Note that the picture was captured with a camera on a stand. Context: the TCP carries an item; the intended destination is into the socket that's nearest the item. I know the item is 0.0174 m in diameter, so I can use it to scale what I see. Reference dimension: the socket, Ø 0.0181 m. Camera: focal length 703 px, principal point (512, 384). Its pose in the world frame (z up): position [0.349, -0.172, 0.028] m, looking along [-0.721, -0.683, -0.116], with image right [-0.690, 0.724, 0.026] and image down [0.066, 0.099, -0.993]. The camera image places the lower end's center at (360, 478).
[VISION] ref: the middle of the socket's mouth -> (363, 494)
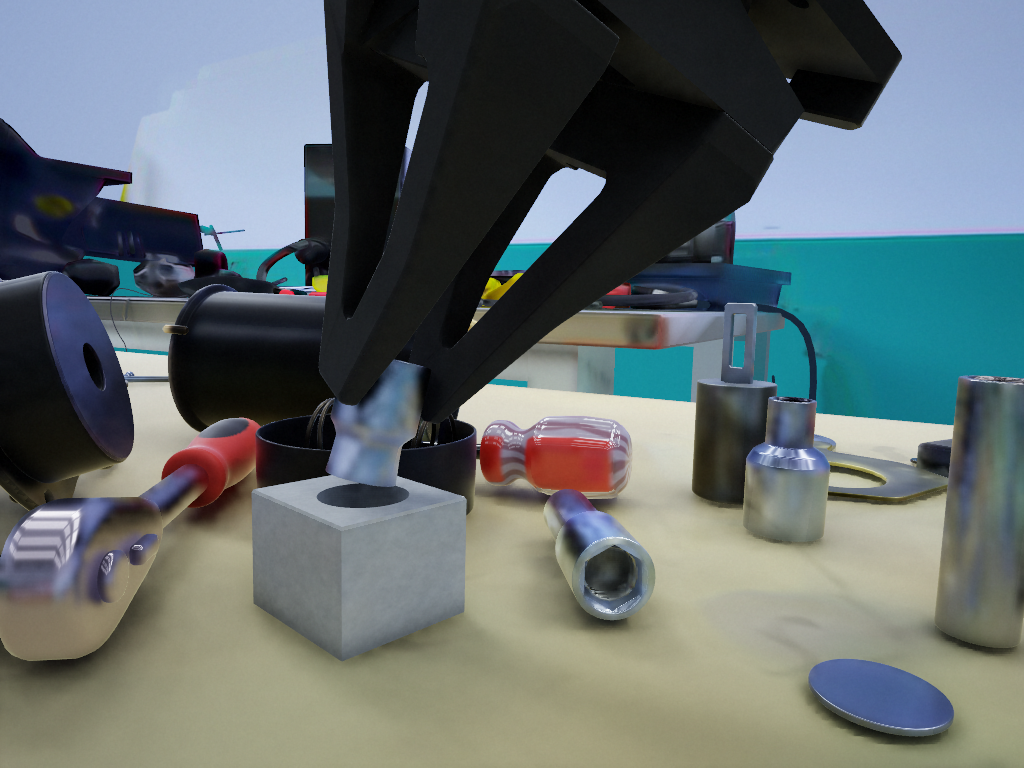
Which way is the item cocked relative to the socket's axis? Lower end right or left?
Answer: left
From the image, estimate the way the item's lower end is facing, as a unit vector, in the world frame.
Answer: [0.25, -0.05, -0.97]
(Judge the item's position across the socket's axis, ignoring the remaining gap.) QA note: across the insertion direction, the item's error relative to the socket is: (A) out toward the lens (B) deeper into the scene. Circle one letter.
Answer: B
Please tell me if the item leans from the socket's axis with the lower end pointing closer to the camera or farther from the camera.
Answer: closer
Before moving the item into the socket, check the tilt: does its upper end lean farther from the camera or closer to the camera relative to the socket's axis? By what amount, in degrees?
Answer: farther, 6°
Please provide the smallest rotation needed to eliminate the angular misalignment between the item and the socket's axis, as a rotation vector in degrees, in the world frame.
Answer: [3, 15, 0]
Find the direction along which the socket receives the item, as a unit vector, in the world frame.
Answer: [0.00, 0.00, -1.00]
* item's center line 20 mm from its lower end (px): (384, 382)
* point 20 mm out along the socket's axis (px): (363, 395)
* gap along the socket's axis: 3 mm
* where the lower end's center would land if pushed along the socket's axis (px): (360, 492)
